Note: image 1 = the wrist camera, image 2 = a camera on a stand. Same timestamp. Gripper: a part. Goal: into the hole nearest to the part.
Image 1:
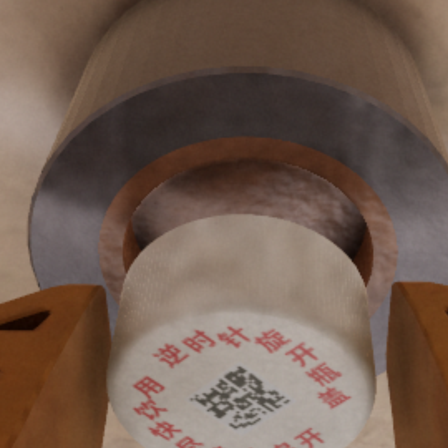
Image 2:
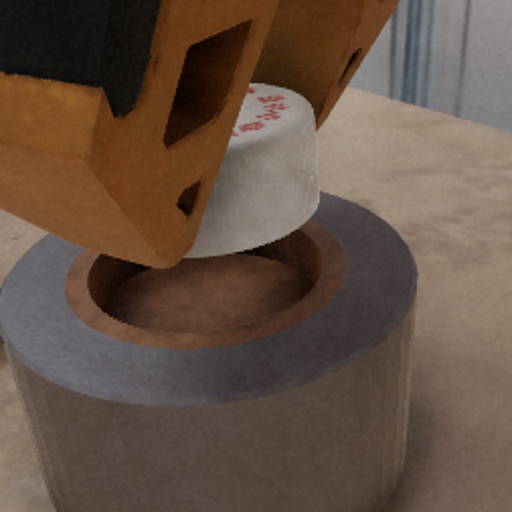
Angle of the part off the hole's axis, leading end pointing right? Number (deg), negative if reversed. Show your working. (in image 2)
Leading end at (208, 205)
10 mm back along its center line: (199, 135)
If it were straight, that would be at (200, 135)
The difference has a component of 1.3 px left
At about 7.65 px/mm, that's 1.3 / 7.65 = 0.2 mm
Its rear end leans asin(0.2 / 10) = 1° that way, so its leading end points right
Answer: +1
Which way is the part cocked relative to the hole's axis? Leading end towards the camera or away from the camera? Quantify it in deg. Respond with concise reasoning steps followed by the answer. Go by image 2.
If it were straight, the part would be seen about 65° from end-on
It's seen about 66° from end-on
Its rear end leans 66 - 65 = 1° away from the camera, so its leading end points towards the camera
Answer: 1° towards
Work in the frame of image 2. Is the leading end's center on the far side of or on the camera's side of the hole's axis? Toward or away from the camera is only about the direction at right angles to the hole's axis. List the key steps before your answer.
Image 2: leading end at (208, 205), hole at (204, 264)
Image 1: leading end at (244, 307), hole at (247, 260)
Let g be the gap along the axis, d the offset away from image 2's camera, and s the offset to the right in image 2
s ≈ 1.4 mm
In image 2 it looks 8.1 mm out along the axis: 0.87 g + 0.5 d = 8.1
In image 1 it looks -0.2 mm across the axis (right is positive): -0.82 d - 0.57 s = -0.2
Solving: g = 9.7 mm, d = -0.7 mm
Answer: Camera's side
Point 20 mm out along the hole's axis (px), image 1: (243, 388)
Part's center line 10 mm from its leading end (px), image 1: (241, 377)
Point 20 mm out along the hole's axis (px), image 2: (189, 132)
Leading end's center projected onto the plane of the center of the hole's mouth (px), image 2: (214, 266)
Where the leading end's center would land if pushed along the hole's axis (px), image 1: (246, 251)
